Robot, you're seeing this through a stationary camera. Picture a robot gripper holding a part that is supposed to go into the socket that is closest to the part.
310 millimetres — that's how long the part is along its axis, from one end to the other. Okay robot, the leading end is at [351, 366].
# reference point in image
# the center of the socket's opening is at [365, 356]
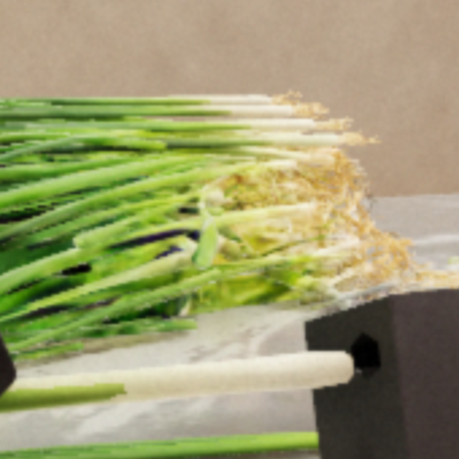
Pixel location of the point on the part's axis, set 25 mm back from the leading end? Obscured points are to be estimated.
[231, 377]
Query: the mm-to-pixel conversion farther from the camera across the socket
3.2
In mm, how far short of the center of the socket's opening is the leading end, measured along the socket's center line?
2 mm
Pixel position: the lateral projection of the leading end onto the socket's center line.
[354, 357]
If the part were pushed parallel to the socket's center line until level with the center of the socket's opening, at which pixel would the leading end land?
[362, 365]
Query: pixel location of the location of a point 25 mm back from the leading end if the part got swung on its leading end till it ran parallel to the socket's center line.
[235, 382]
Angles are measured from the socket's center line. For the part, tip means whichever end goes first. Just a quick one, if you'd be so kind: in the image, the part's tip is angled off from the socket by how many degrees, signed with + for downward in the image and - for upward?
+2°
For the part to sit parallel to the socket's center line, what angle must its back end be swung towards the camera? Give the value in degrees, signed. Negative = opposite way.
3
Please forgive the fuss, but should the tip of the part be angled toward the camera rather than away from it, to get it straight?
No
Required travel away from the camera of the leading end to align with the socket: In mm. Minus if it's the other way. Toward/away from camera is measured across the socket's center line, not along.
-1
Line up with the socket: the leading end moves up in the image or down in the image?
up
